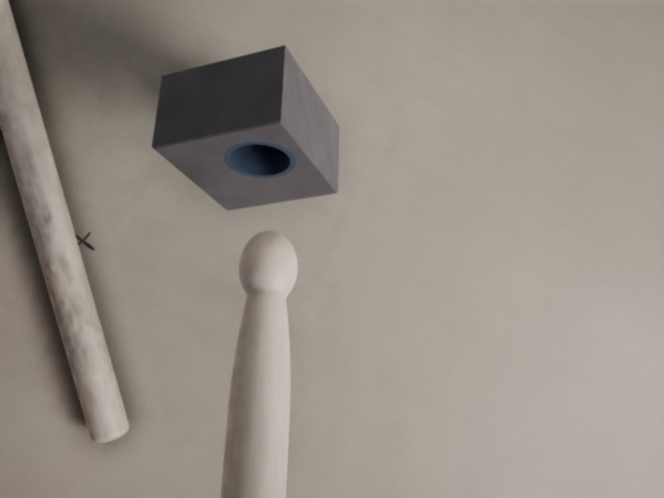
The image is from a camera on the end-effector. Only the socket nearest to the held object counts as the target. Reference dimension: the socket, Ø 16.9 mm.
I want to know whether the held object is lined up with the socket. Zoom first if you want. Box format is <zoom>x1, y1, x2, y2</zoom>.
<zoom>120, 70, 480, 430</zoom>
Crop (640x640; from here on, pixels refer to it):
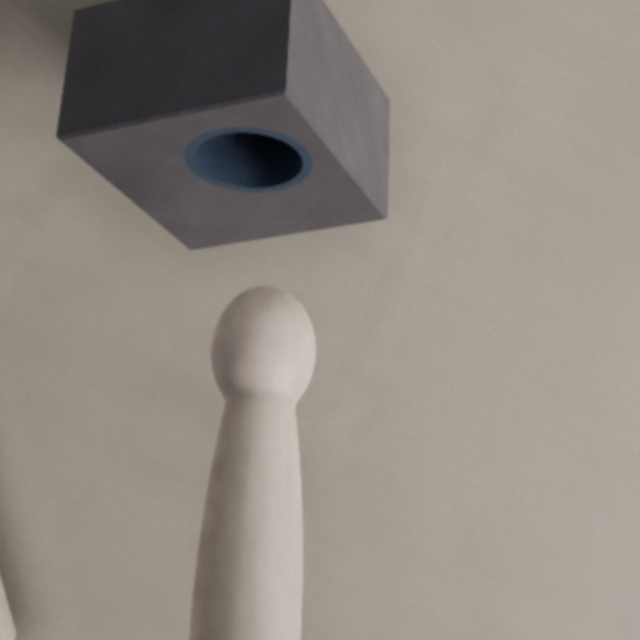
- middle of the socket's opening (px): (248, 161)
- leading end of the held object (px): (267, 288)
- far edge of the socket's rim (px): (247, 187)
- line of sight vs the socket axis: 60 deg

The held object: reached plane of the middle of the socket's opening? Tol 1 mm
no
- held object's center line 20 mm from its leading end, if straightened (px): (259, 418)
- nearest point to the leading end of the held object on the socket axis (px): (239, 295)
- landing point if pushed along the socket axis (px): (275, 153)

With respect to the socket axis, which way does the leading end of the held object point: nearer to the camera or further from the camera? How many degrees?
1 deg nearer

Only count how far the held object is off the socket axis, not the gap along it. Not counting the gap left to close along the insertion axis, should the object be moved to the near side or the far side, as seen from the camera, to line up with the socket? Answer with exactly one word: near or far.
far

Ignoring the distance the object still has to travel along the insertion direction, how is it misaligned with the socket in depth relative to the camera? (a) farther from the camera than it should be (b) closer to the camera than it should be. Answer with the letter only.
b

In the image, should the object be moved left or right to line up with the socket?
Left

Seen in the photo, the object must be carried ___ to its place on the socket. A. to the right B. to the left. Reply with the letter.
B

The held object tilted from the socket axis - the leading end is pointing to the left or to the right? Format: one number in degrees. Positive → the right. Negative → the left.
0
